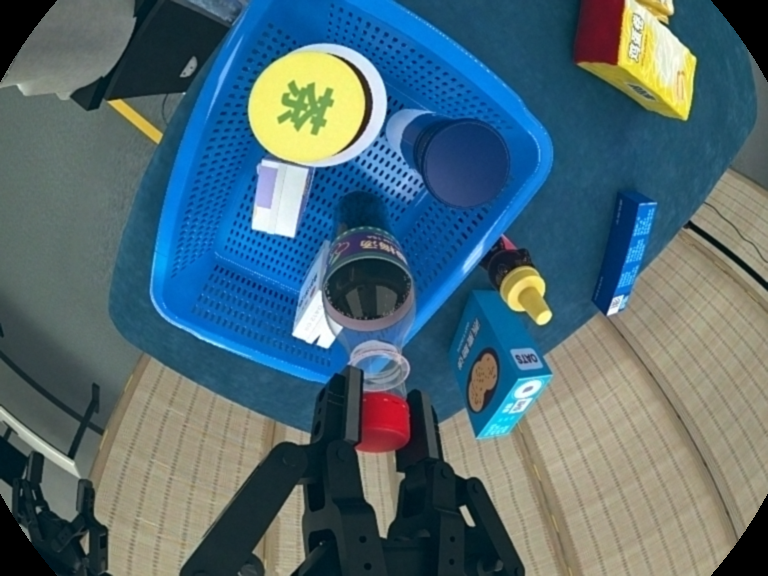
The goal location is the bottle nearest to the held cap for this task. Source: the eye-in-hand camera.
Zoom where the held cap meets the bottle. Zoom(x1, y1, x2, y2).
zoom(320, 350, 450, 480)
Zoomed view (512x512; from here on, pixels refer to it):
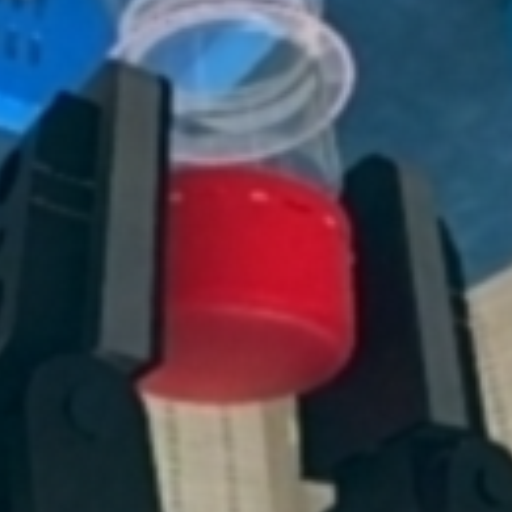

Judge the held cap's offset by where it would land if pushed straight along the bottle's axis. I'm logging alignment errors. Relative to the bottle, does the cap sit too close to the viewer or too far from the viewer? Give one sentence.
It sits too far from the viewer.

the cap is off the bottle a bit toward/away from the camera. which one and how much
away, 2.9 mm

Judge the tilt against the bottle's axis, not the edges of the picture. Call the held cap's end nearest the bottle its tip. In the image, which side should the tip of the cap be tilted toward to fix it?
Left
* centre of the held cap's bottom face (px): (220, 235)
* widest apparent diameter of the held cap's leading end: 257 px
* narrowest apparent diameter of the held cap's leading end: 128 px
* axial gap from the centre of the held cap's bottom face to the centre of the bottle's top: 3.5 mm
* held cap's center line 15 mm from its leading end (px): (220, 346)
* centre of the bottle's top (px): (238, 196)
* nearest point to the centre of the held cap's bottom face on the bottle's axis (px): (241, 220)
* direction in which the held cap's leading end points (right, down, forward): [-0.01, -0.59, 0.81]
